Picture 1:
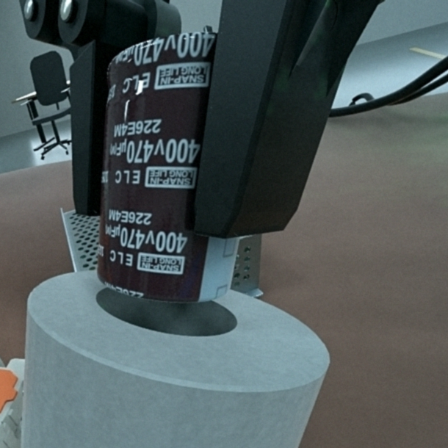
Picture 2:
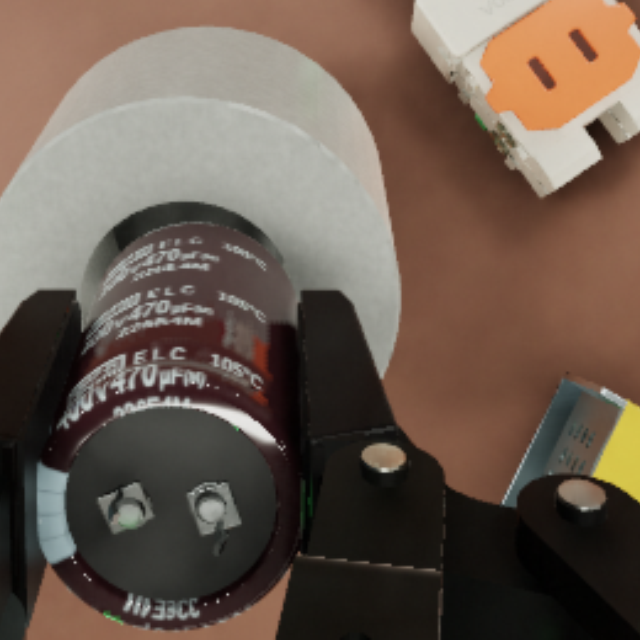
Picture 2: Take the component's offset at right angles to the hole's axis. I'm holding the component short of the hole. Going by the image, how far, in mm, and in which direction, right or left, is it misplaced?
1.9 mm, right

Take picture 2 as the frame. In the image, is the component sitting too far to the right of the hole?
Yes

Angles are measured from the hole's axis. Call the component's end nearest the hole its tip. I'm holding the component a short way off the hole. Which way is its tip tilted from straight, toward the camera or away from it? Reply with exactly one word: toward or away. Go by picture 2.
away

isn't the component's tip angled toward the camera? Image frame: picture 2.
no

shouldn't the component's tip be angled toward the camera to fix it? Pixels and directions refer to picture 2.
yes

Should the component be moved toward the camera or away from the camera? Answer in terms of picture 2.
away from the camera

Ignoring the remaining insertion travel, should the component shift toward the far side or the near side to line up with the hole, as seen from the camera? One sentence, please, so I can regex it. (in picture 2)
It should shift toward the far side.
